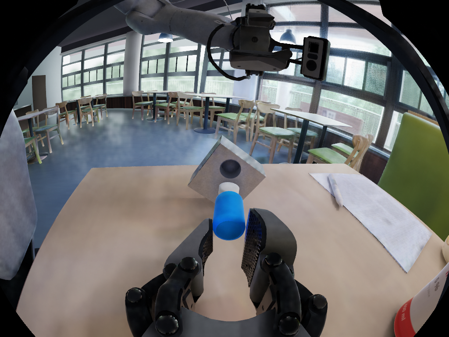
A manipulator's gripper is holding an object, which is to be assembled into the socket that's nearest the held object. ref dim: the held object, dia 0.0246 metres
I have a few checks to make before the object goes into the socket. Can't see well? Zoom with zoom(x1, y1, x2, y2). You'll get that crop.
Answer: zoom(190, 120, 320, 250)
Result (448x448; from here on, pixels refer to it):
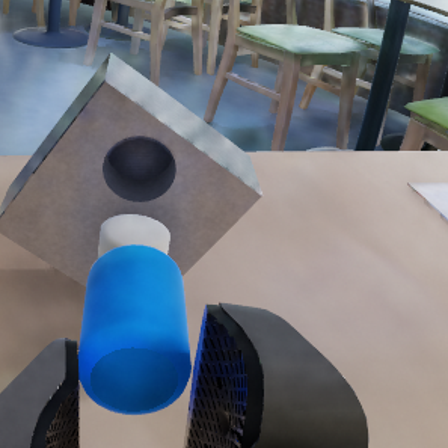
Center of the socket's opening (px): [139, 169]
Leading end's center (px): [135, 285]
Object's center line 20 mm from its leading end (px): [134, 333]
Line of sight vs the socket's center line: 26°
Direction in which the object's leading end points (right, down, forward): [0.03, -0.38, 0.93]
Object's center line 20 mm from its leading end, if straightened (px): [132, 338]
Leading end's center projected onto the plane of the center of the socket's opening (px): [139, 174]
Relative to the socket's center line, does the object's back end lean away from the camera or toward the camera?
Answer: Toward
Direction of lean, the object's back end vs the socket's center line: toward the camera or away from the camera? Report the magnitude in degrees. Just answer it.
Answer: Toward, 4°
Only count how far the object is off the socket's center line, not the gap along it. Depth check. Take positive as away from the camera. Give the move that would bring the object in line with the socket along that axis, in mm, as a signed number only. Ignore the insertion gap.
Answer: -1.9
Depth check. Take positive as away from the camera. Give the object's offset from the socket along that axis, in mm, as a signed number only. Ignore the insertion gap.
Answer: +1.9
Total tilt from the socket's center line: 4°
